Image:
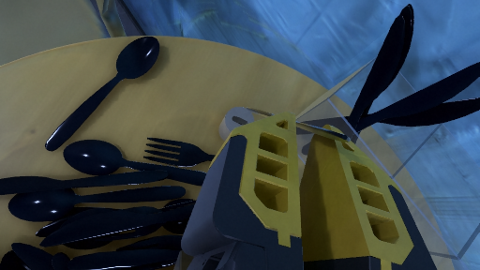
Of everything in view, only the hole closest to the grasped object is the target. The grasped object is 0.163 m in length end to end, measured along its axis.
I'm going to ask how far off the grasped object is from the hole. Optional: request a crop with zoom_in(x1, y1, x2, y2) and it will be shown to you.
zoom_in(190, 40, 290, 140)
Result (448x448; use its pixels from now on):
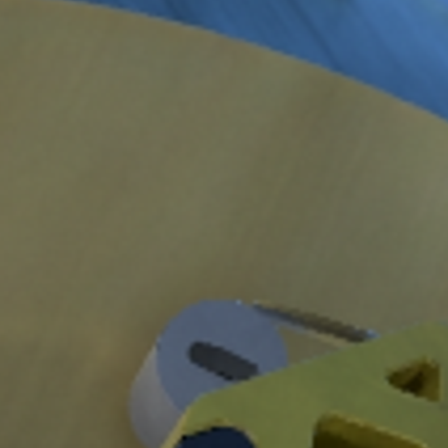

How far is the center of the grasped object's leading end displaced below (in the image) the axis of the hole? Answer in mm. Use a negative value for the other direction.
-4.6

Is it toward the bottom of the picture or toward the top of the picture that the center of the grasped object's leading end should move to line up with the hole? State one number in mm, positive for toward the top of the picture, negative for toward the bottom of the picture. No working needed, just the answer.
-4.6

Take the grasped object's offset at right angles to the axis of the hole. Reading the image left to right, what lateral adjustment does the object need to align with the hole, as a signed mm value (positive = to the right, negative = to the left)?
-5.3 mm

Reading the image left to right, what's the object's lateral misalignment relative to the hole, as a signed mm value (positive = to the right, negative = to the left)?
+5.3 mm

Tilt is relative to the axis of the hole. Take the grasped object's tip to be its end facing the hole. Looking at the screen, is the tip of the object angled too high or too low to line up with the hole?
Too high

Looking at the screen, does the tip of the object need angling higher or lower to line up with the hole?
Lower

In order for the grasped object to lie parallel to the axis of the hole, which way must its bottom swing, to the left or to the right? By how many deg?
Left, 2°

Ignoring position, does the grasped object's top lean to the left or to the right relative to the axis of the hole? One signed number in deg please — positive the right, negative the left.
-2

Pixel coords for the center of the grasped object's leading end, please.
[273, 314]

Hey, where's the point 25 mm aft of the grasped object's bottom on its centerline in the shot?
[303, 324]

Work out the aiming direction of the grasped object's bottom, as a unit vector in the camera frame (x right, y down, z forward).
[-0.17, -0.15, 0.98]

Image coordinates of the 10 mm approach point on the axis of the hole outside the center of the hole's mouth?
[235, 349]

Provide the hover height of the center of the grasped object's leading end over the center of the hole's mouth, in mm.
18.6 mm

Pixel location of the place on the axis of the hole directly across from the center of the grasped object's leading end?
[245, 336]
